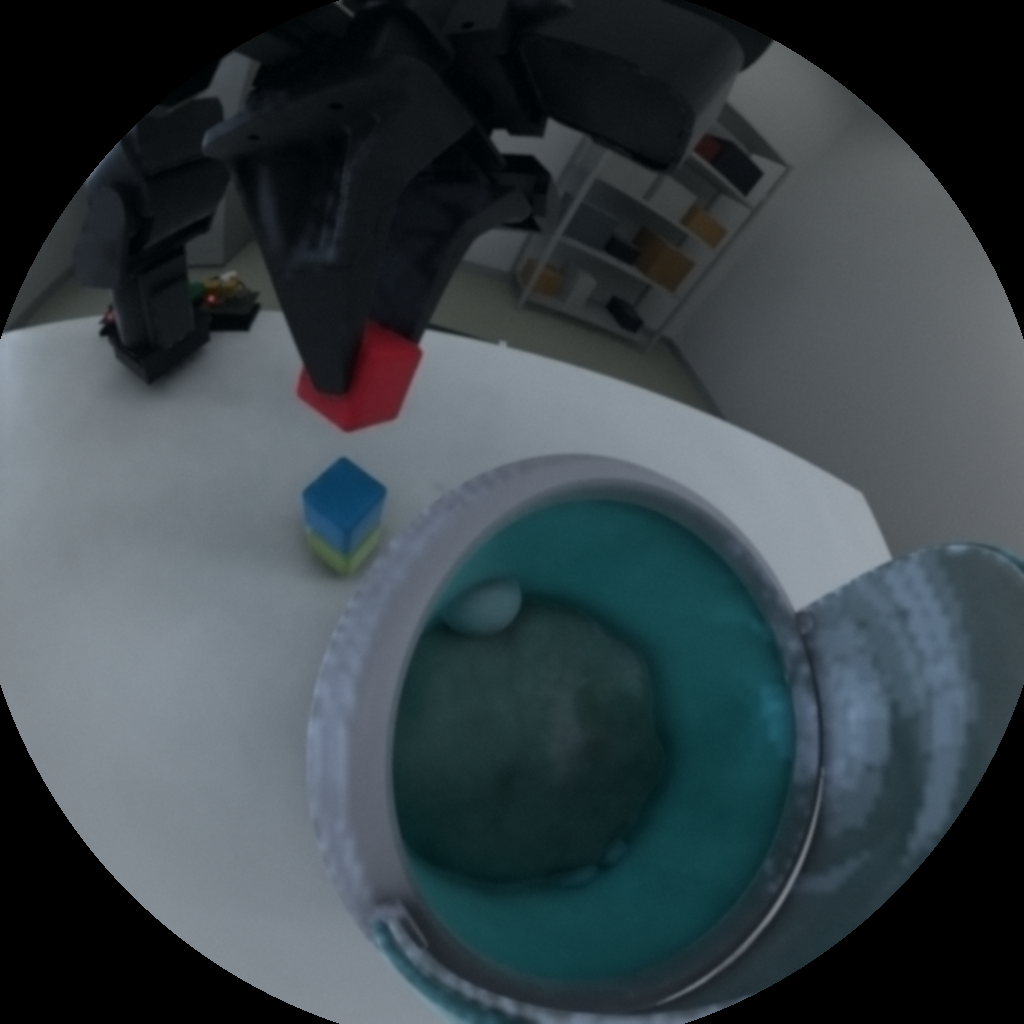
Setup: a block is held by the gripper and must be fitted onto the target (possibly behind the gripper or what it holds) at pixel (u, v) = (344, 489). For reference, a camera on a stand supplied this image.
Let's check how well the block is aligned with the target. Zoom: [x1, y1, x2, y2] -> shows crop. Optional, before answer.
[120, 230, 480, 590]
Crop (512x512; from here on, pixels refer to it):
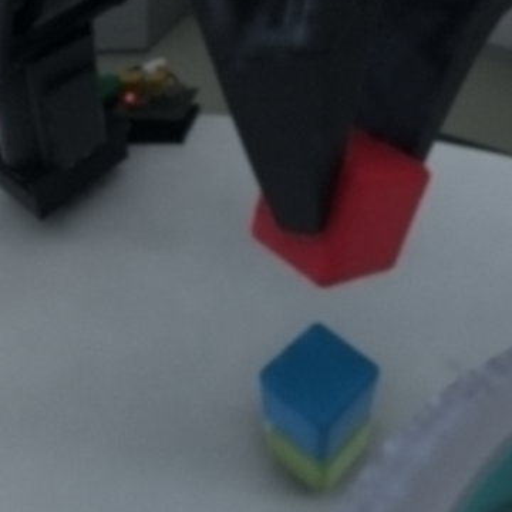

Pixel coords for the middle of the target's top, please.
(319, 368)

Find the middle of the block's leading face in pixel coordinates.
(320, 255)

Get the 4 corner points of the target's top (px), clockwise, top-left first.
(256, 371), (317, 317), (382, 365), (324, 426)

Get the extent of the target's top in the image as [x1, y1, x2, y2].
[256, 317, 382, 426]

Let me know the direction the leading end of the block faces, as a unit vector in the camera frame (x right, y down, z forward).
[-0.46, 0.74, 0.49]

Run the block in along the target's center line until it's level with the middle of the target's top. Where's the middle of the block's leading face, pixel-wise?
(313, 354)

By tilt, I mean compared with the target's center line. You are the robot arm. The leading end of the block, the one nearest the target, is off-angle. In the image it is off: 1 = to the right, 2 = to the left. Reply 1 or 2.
2

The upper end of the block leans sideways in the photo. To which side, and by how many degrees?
Right, 10°

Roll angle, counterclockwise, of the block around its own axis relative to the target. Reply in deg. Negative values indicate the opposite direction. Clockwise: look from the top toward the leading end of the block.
-6

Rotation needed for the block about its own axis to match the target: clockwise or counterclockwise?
Counterclockwise

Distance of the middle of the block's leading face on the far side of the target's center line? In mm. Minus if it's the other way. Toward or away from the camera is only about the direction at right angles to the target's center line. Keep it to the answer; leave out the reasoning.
4.5

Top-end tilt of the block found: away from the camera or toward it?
The top end is tilted 20° away from the camera.

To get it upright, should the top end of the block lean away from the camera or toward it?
toward
